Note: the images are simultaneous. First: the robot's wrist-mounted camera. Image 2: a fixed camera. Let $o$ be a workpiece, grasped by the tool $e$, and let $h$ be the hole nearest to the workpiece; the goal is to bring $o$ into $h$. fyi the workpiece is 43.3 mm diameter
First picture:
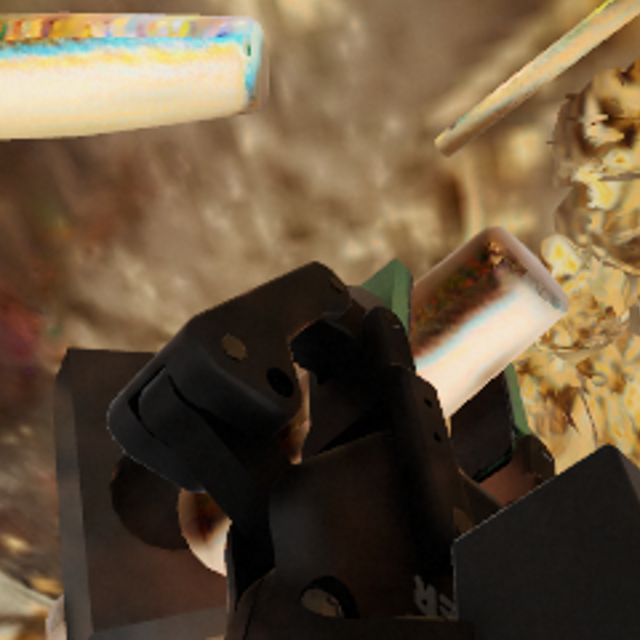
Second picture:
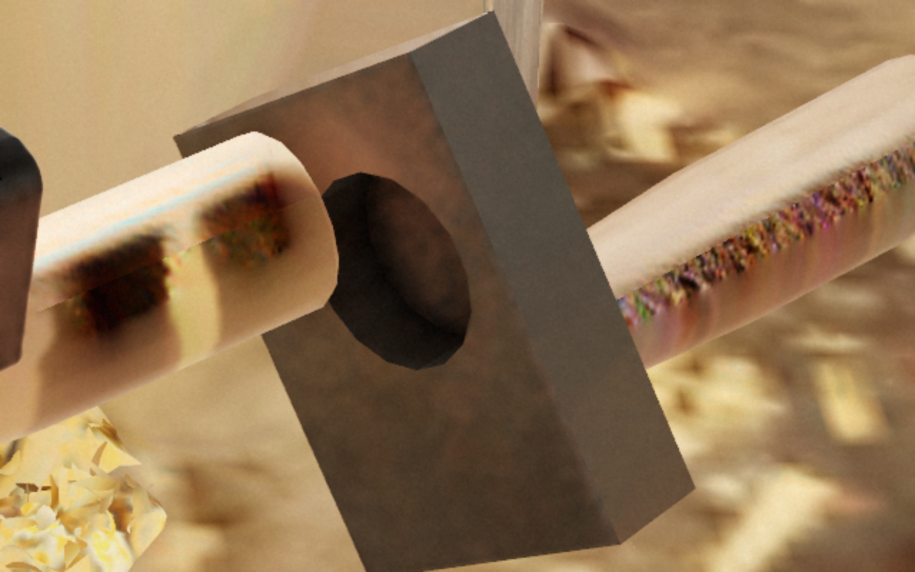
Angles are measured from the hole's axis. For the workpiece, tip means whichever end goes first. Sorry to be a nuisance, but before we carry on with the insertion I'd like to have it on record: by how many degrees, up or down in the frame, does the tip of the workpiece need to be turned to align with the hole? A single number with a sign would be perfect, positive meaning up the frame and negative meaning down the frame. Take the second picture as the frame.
+5°

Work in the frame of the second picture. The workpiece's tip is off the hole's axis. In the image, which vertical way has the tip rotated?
Down

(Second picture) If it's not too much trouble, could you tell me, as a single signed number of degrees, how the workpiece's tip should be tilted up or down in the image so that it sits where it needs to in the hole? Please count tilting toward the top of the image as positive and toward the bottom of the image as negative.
+5°

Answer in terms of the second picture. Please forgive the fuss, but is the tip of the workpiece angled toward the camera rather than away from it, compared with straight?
Yes

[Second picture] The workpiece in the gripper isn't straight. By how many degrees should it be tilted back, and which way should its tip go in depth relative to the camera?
12°, tip away from the camera

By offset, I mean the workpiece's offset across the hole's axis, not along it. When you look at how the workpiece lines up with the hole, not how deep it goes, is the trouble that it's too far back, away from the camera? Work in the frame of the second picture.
Yes

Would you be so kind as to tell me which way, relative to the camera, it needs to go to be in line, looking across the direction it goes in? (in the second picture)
Toward the camera

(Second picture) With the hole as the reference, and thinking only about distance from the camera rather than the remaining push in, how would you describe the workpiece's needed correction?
Closer to the camera

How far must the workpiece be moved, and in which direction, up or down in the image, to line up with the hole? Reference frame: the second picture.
22.3 mm down

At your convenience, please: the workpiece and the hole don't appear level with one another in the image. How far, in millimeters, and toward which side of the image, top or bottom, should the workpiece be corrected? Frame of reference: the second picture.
Toward the bottom, 22.3 mm

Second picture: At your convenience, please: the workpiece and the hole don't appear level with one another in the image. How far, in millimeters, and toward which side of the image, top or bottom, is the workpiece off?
Toward the top, 22.3 mm
